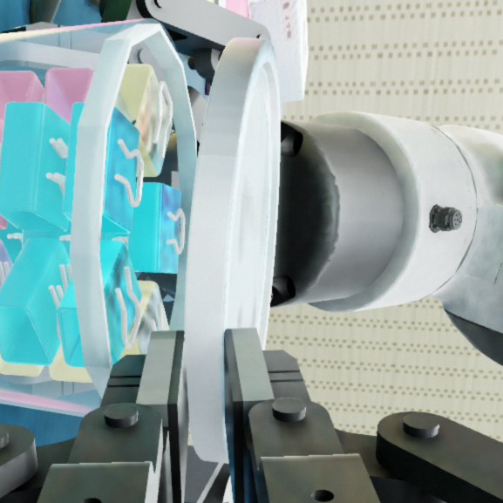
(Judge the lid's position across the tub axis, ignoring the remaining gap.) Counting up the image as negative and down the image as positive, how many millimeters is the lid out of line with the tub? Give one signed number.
+5.8 mm
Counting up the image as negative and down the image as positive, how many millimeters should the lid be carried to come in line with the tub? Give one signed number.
-5.8 mm
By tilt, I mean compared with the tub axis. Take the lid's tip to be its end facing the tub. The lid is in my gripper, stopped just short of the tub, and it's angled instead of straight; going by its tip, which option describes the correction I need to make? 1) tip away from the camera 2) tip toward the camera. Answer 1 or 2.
1
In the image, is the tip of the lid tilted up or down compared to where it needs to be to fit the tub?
up
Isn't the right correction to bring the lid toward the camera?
Yes
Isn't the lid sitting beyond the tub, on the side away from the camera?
Yes
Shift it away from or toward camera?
Toward
